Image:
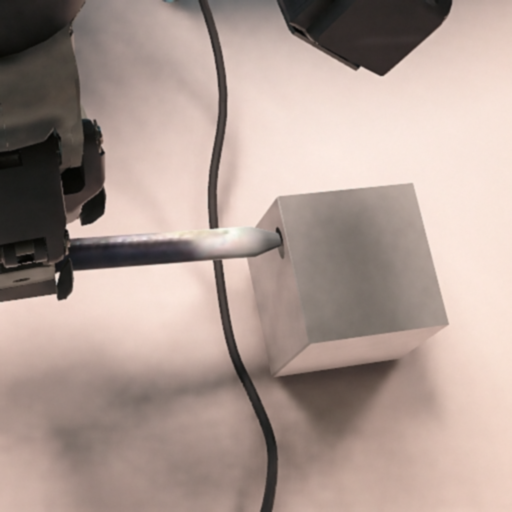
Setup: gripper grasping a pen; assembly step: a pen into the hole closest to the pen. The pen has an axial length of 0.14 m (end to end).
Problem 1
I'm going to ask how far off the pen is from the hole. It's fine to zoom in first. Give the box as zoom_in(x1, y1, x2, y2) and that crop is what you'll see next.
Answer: zoom_in(180, 180, 320, 320)
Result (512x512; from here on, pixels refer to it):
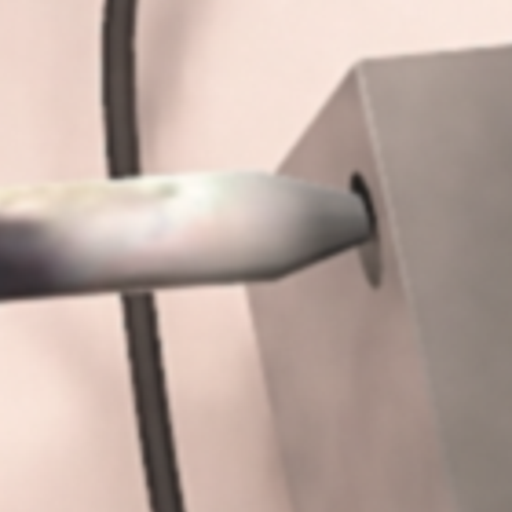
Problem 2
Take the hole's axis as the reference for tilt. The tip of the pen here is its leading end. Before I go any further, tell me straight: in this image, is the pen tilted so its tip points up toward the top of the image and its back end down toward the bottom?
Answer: No
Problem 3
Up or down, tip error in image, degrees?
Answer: Down 2°
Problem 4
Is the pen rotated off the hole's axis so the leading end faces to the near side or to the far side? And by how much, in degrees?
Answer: 7 degrees to the far side
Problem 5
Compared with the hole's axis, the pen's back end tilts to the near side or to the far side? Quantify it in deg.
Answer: 7 degrees to the near side
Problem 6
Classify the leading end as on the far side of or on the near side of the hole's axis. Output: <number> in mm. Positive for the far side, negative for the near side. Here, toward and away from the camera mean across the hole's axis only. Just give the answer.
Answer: -6.4
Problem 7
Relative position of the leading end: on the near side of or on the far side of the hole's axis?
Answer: near side
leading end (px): x=361, y=218
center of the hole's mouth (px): x=365, y=230
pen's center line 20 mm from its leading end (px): x=168, y=233
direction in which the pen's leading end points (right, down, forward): [0.91, -0.07, 0.42]
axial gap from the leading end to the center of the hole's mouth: 2.5 mm
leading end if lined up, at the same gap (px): x=341, y=233
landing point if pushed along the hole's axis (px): x=386, y=215
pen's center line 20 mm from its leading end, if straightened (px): x=160, y=240
